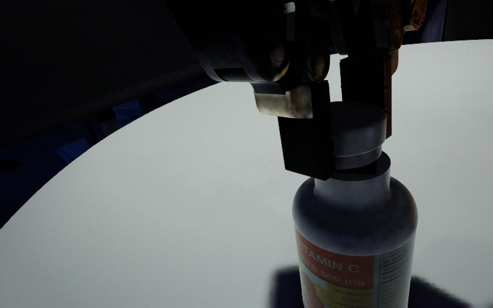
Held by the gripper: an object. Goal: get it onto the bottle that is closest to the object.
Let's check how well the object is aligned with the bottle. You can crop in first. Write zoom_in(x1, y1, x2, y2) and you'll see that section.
zoom_in(260, 50, 430, 220)
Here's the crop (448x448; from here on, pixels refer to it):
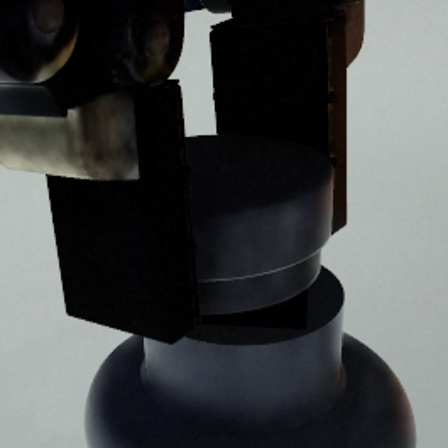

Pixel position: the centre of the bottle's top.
(238, 291)

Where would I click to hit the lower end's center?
(205, 263)

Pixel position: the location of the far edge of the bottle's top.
(236, 246)

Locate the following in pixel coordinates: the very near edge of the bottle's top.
(241, 346)

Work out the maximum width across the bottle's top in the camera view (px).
202 px

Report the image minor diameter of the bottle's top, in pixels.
98 px

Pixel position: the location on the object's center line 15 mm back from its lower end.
(202, 180)

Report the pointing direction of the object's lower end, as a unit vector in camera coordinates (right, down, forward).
[0.15, 0.90, 0.41]

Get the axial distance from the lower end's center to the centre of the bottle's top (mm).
2.6 mm

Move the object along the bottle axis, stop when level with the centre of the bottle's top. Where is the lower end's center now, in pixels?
(205, 276)

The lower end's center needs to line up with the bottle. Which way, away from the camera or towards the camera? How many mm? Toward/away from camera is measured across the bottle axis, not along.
towards, 5.0 mm

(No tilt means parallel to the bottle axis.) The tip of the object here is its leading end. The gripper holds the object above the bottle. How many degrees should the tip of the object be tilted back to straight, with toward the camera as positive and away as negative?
-3°

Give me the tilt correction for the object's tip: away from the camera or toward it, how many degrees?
Away from the camera, 3°
